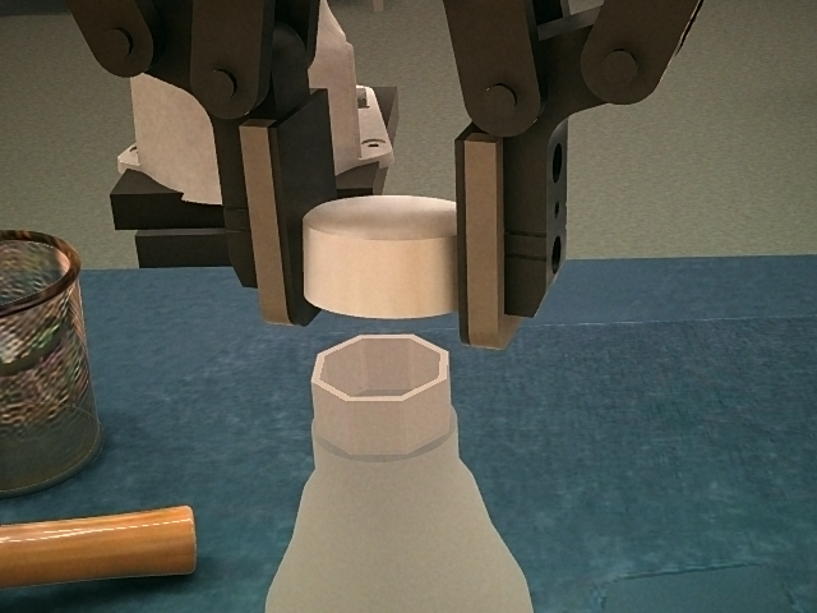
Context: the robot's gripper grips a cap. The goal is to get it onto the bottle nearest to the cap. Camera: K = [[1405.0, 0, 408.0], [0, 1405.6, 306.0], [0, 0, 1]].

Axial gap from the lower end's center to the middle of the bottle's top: 12.6 mm
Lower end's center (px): [392, 292]
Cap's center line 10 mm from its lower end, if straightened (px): [388, 239]
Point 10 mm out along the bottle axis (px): [376, 315]

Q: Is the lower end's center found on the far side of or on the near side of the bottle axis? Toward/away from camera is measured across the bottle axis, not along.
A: Far side

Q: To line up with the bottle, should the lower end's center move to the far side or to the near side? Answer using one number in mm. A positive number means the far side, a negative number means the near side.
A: -3.2
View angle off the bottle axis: 61 deg
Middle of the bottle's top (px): [380, 366]
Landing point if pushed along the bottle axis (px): [396, 356]
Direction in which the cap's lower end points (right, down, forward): [-0.01, 0.96, 0.29]

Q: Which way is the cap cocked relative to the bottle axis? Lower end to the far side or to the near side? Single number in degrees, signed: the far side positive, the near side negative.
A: -10

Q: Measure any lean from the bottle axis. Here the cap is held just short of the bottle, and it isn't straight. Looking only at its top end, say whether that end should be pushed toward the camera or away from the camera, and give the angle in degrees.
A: Toward the camera, 10°

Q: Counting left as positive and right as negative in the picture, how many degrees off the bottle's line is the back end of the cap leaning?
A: -4°

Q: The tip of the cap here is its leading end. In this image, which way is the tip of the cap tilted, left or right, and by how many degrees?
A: Left, 4 degrees
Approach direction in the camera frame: [0.06, 0.89, 0.45]
